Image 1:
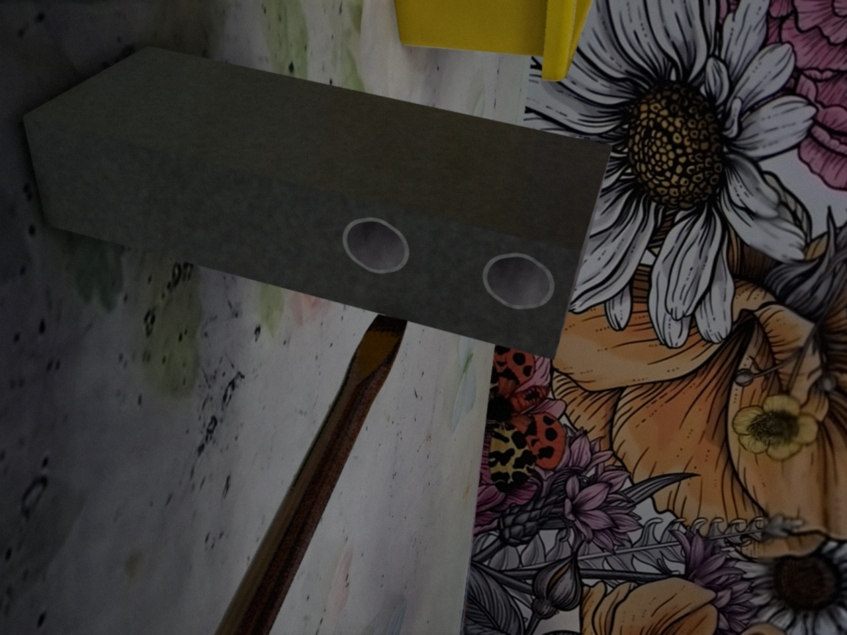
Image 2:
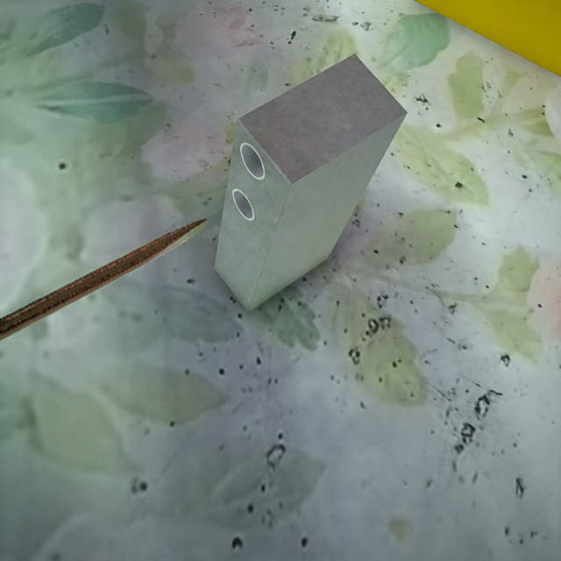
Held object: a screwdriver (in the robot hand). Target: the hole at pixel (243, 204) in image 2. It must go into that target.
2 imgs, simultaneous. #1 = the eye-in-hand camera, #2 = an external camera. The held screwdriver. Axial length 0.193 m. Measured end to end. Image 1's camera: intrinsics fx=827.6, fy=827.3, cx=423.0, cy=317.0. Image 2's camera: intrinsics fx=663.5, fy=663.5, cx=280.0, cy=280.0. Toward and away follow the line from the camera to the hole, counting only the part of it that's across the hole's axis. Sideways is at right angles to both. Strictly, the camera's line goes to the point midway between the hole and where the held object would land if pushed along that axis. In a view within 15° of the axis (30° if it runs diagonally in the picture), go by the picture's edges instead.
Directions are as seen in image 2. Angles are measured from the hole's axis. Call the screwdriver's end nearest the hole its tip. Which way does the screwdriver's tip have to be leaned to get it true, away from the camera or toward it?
Toward
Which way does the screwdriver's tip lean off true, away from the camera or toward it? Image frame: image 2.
Away
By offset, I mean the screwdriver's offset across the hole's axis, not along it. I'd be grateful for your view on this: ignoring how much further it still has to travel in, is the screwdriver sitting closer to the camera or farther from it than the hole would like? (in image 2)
closer
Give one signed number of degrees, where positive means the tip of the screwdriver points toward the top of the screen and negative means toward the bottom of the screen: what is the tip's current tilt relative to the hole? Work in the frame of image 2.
-4
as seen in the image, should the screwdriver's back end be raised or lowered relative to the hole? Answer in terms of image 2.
it should be lowered.
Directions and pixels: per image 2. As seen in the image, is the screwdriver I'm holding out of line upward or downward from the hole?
upward
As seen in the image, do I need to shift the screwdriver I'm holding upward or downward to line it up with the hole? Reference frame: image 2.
downward
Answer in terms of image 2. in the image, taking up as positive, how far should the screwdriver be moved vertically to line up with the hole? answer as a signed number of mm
-1 mm
